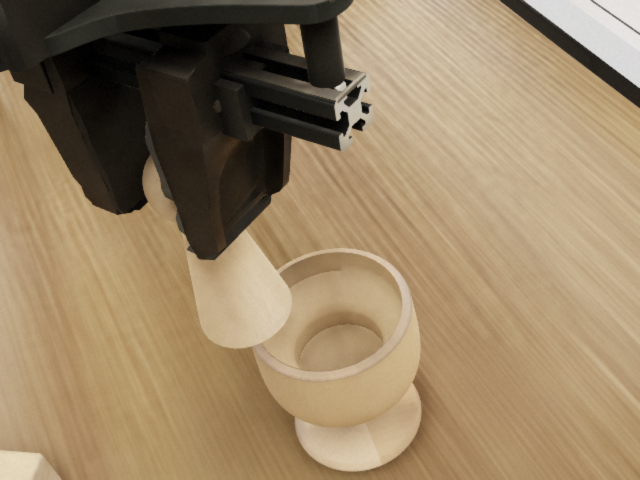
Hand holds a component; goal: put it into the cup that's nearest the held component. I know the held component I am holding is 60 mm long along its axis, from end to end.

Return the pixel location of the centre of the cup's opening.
[328, 309]
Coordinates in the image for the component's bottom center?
[245, 308]
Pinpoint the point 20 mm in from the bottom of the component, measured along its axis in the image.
[224, 262]
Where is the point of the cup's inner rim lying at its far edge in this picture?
[308, 258]
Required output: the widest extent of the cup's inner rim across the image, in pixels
149 px
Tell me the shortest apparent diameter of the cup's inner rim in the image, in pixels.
115 px
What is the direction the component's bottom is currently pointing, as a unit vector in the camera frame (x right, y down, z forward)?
[0.20, 0.63, 0.75]
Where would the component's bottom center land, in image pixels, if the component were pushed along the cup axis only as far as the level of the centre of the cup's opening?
[263, 352]
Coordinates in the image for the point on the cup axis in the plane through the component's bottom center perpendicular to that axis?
[314, 264]
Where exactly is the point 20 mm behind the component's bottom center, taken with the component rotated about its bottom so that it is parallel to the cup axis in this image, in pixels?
[225, 259]
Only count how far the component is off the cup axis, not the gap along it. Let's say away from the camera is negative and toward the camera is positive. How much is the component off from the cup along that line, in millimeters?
+7.0 mm
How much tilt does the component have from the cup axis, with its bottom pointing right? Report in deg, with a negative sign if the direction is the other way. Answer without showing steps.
1.2
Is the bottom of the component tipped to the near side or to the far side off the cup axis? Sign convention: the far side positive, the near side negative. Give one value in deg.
2.2
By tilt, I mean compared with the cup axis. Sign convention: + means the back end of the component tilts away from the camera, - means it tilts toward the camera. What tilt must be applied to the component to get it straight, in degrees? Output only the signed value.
+2.2
